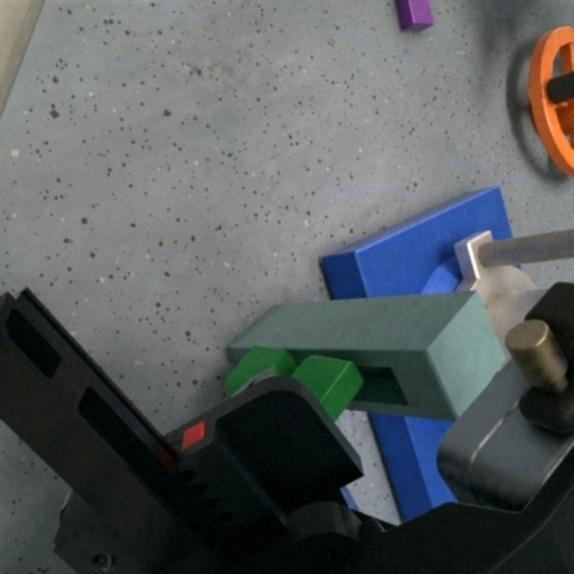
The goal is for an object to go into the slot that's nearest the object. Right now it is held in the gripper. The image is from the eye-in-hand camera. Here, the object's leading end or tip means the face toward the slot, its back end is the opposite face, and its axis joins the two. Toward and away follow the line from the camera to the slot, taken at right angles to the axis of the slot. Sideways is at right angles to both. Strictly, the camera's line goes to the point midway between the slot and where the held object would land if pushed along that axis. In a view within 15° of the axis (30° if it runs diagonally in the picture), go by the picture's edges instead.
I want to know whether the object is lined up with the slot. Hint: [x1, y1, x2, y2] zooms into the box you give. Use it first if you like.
[190, 210, 510, 530]
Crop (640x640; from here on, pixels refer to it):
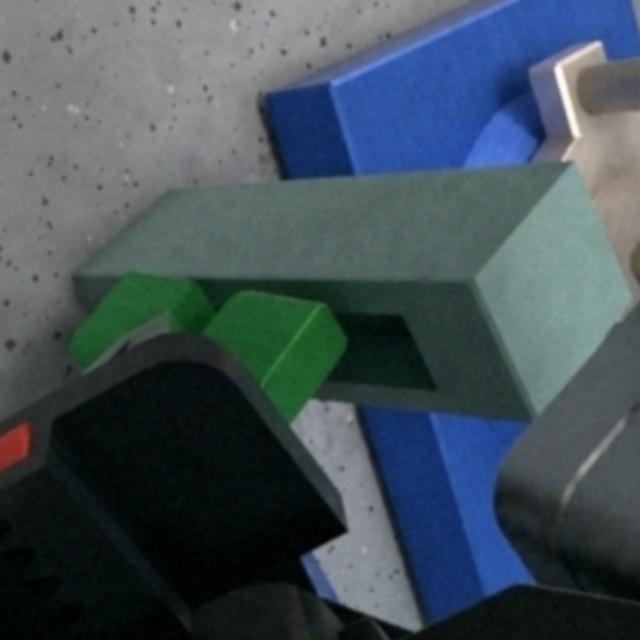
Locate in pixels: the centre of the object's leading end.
(233, 302)
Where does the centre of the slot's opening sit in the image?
(300, 345)
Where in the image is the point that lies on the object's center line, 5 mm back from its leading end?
(216, 323)
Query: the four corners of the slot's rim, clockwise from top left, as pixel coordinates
(182, 305), (401, 314), (439, 392), (217, 370)
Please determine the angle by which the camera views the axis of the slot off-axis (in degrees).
58
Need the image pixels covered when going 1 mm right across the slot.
6.1
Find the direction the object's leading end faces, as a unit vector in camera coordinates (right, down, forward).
[0.59, -0.66, 0.47]
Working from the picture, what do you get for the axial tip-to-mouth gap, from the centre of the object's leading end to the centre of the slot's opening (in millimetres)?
2.4
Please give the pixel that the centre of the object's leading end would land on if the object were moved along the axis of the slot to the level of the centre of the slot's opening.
(242, 293)
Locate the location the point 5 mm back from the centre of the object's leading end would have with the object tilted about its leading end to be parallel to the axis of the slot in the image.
(215, 320)
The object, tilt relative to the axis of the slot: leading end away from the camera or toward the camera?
Toward
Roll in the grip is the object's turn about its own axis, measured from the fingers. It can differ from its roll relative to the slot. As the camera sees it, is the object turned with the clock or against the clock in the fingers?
with
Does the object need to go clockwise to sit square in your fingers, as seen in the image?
No
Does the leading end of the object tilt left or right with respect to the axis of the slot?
Left
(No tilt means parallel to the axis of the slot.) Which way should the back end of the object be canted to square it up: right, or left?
It should be canted left.
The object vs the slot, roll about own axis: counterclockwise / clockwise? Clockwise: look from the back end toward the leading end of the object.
Clockwise
